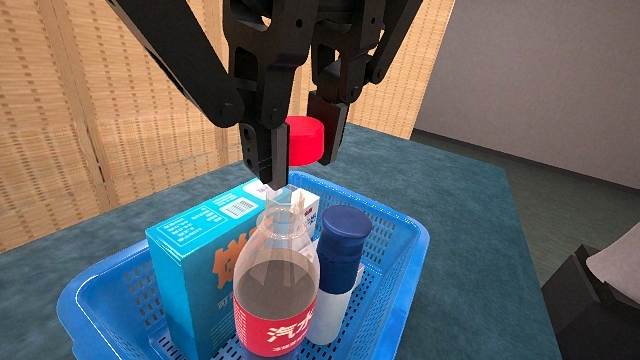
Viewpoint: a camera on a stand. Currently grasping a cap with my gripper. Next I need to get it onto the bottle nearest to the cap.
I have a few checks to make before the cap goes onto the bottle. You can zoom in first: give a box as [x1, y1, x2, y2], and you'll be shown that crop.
[220, 100, 350, 230]
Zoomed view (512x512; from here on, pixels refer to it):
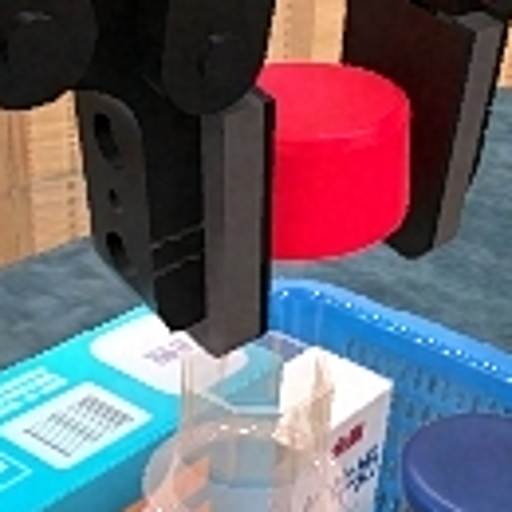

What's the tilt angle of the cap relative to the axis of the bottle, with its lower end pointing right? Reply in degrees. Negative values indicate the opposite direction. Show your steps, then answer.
Lower end at x=301, y=211
10 mm back along its center line: x=298, y=144
If it were straight, that would be at x=308, y=142
The difference has a component of 10.4 px left
At about 7.59 px/mm, that's 10.4 / 7.59 = 1.4 mm
Its rear end leans asin(1.4 / 10) = 8° that way, so its lower end points right
So: 8

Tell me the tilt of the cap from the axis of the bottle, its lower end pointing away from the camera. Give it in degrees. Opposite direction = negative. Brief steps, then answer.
If it were straight, the cap would be seen about 67° from end-on
It's seen about 62° from end-on
Its rear end leans 67 - 62 = 5° closer to the camera, so its lower end points farther from the camera
So: 5

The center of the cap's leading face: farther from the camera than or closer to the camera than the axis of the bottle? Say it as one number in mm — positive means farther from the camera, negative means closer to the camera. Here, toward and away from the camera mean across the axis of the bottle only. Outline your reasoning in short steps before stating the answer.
Lower end at x=301, y=211, bottle at x=258, y=368
Gap along the axis ≈ 27.2 mm
Pushed straight on, it lands at x=282, y=376
Its miss has a component of 5.3 px closer to the camera
Scale that way ≈ 3.56 px/mm
Offset = 5.3 / 3.56 = 1.5 mm
So: -1.5
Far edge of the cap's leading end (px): x=303, y=165
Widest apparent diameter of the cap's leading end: 213 px
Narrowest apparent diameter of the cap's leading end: 100 px
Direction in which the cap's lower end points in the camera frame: [-0.02, 0.83, 0.56]
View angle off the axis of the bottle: 57°
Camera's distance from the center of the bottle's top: 14.7 cm
